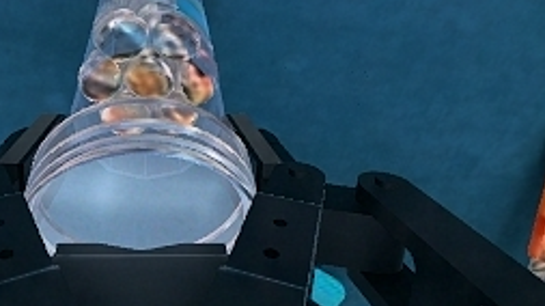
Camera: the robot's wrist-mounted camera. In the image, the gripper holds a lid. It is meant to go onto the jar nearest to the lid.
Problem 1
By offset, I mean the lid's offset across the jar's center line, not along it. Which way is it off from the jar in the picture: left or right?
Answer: Left
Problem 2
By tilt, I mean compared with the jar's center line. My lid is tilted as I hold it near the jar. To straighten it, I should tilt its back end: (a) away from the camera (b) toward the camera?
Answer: b
